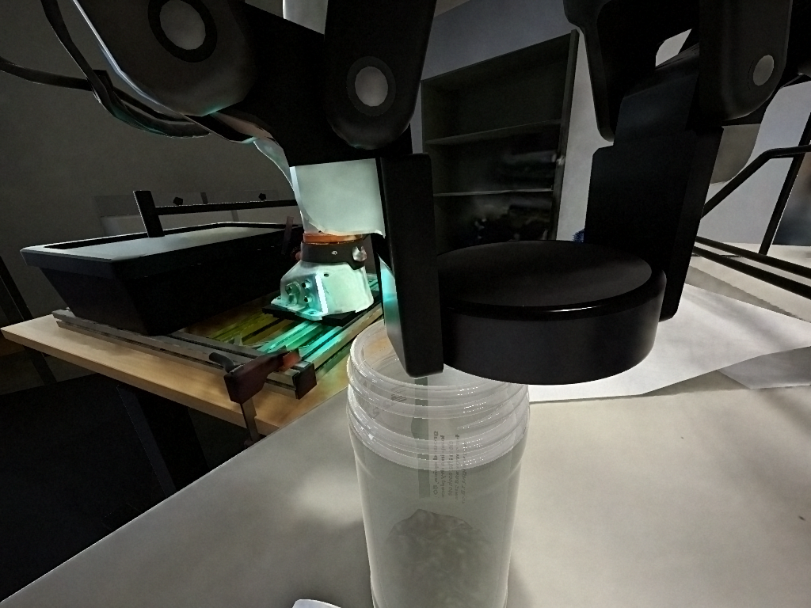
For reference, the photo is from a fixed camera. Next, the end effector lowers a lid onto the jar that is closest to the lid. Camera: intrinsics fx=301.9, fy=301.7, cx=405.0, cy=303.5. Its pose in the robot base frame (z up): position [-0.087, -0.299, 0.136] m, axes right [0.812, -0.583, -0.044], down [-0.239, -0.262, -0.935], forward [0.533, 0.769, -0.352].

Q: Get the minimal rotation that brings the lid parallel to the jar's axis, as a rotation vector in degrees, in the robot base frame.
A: [1, 5, 0]
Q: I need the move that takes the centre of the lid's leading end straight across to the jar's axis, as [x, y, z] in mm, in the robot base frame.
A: [-13.8, 13.9, 0.0]
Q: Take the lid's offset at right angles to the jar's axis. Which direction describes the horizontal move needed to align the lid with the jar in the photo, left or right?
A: Left
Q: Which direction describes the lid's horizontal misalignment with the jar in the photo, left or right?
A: Right
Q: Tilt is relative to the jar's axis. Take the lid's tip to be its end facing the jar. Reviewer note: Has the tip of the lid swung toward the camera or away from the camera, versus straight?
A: The tip has swung 3.0° away from the camera.
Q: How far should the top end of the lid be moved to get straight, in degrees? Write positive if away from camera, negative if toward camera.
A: +3.0°
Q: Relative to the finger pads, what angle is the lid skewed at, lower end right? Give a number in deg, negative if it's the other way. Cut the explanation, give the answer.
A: +1.6
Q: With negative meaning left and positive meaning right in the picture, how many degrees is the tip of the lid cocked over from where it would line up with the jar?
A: 3.9°
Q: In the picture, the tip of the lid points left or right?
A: right
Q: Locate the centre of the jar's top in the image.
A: (434, 339)
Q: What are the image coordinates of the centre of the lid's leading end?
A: (518, 318)
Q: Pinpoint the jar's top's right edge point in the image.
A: (525, 345)
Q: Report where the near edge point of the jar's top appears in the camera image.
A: (419, 392)
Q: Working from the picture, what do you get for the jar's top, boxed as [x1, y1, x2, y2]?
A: [349, 308, 525, 393]
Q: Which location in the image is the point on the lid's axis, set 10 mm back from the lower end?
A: (519, 277)
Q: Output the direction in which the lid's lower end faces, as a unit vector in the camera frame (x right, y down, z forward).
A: [0.12, 0.92, 0.38]
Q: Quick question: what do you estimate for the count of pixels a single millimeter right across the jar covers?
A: 3.9
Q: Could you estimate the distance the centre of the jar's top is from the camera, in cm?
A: 7.7 cm
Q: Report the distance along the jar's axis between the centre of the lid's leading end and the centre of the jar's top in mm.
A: 7 mm
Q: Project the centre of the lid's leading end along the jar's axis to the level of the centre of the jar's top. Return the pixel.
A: (515, 342)
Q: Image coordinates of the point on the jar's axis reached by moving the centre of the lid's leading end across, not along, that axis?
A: (434, 316)
